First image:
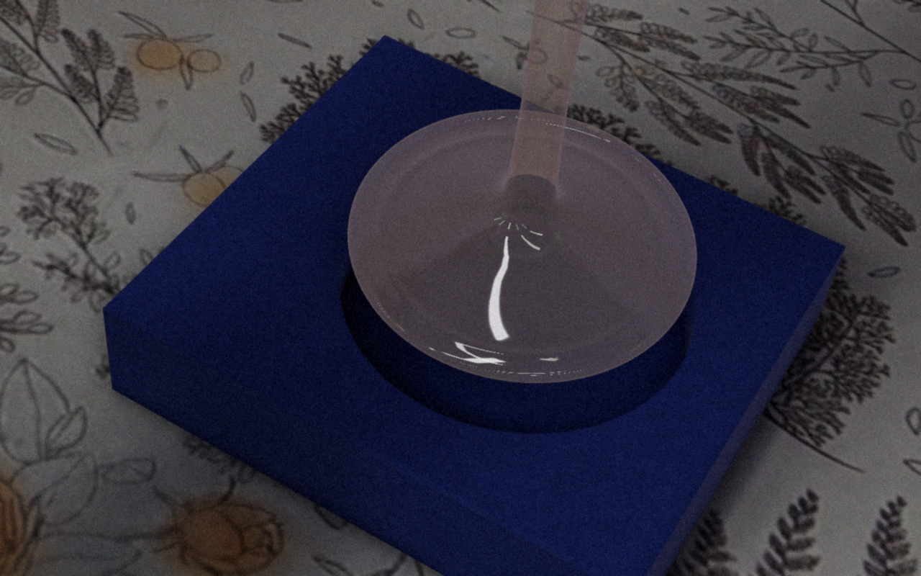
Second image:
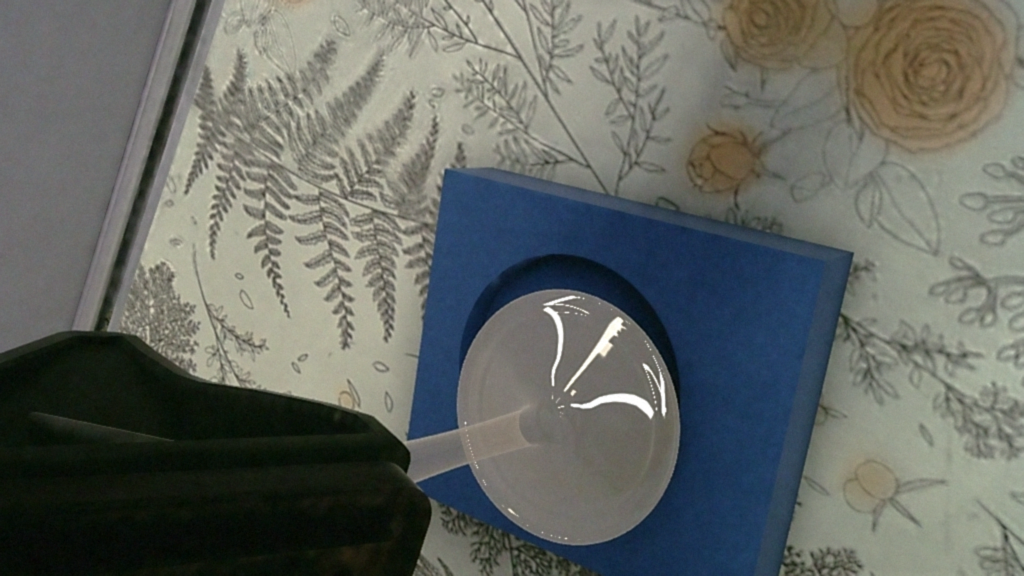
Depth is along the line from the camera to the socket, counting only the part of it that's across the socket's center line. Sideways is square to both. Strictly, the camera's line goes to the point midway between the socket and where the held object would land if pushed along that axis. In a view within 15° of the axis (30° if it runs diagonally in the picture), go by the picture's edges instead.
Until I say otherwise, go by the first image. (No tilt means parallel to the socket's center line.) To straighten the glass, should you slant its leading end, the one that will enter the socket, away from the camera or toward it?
toward

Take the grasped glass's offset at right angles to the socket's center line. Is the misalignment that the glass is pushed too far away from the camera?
Yes

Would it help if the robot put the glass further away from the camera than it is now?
No

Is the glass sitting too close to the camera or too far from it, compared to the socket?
Too far
